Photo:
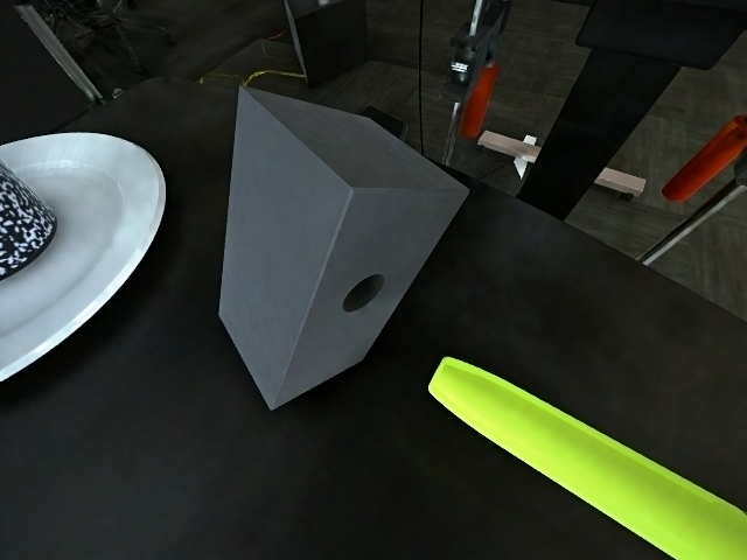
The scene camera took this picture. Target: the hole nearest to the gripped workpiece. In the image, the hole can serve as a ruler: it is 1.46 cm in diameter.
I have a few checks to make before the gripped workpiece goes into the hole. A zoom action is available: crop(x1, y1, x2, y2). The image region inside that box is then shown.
crop(270, 150, 680, 560)
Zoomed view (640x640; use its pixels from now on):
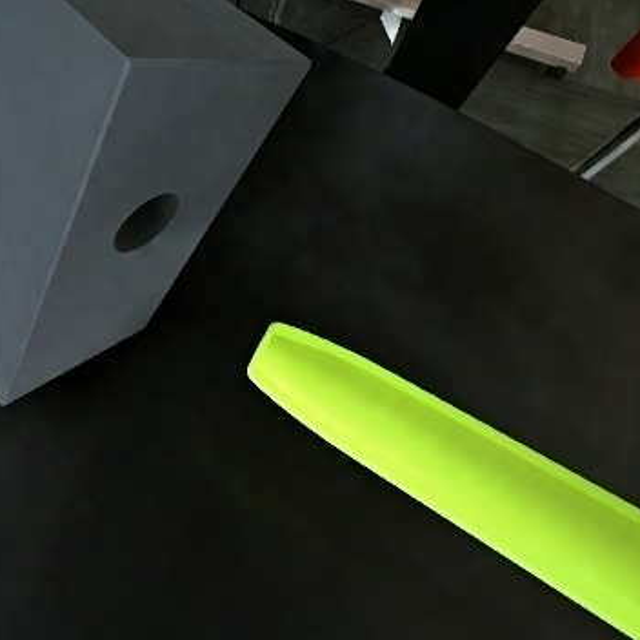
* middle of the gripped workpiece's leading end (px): (259, 346)
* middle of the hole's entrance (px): (147, 223)
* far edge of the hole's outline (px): (157, 235)
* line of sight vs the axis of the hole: 66°
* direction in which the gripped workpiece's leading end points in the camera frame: [-0.83, -0.43, 0.35]
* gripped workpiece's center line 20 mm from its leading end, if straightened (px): (371, 474)
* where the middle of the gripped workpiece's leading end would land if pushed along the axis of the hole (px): (142, 213)
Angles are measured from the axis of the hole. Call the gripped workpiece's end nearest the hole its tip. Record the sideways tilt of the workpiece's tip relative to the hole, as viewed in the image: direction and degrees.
Left, 19°
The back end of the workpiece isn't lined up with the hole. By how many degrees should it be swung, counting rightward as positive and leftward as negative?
-19°
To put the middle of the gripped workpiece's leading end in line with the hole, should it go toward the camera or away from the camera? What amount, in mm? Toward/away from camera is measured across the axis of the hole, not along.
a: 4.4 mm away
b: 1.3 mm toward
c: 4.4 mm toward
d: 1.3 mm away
a
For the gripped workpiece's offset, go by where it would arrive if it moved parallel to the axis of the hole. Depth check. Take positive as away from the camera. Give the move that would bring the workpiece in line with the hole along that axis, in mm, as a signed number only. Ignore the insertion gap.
+4.4
